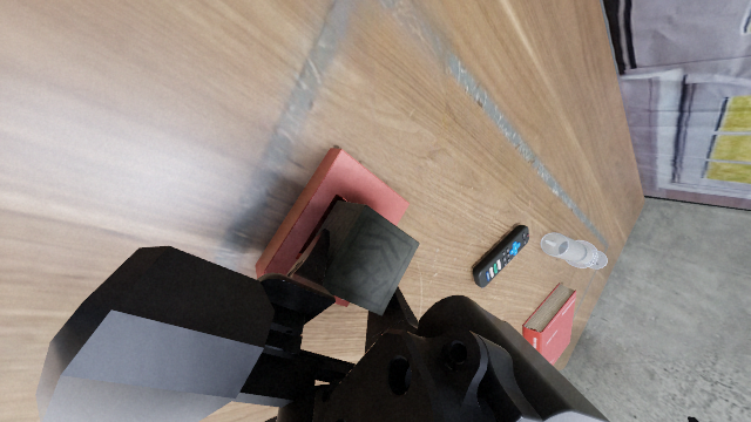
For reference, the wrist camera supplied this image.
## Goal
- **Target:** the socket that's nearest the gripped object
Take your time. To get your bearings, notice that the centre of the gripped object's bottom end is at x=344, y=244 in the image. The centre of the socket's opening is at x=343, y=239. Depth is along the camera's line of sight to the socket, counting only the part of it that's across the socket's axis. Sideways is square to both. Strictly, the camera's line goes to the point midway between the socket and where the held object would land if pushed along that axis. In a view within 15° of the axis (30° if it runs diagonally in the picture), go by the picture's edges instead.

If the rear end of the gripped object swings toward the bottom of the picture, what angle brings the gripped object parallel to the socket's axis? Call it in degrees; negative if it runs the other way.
+5

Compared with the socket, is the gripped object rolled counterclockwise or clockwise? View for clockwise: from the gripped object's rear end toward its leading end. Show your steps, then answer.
Across its leading end, its midline runs from x=327, y=274 to x=361, y=216
Matched to the socket, that would run from x=328, y=275 to x=360, y=215
So it's rolled about 2° clockwise
Answer: Clockwise

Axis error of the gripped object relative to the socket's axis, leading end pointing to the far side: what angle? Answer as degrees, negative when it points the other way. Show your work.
If it were straight, the gripped object would be seen about 33° from end-on
It's seen about 25° from end-on
Its rear end leans 33 - 25 = 8° to the near side, so its leading end points to the far side
Answer: +8
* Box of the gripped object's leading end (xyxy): [299, 200, 383, 286]
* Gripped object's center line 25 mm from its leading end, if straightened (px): x=358, y=257
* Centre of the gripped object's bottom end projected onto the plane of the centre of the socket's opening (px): x=341, y=241
